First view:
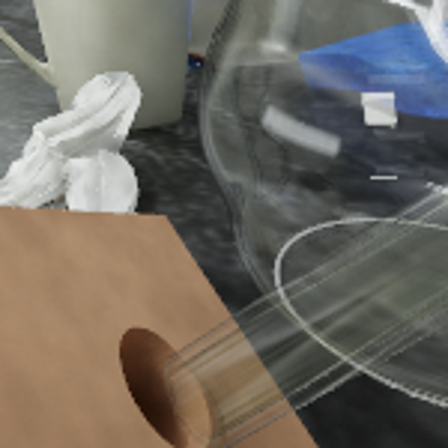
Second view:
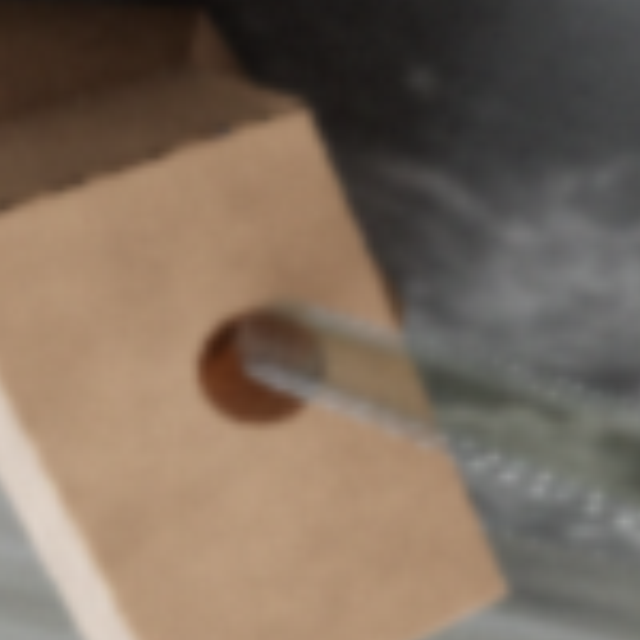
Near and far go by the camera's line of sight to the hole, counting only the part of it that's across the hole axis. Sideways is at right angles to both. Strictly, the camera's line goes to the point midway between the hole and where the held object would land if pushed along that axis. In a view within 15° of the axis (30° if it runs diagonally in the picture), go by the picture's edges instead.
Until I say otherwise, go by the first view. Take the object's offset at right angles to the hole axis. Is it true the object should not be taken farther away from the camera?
Yes
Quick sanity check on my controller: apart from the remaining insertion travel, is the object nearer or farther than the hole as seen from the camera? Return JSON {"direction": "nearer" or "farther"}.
{"direction": "farther"}
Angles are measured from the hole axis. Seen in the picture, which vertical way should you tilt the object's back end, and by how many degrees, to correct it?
Up, 3°
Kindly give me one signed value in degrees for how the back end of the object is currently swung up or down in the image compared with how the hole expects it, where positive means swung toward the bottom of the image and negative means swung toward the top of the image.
+3°
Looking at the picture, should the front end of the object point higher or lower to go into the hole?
lower
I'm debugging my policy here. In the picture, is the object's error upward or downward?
Downward
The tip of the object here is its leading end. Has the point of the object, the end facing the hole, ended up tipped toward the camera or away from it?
Toward the camera
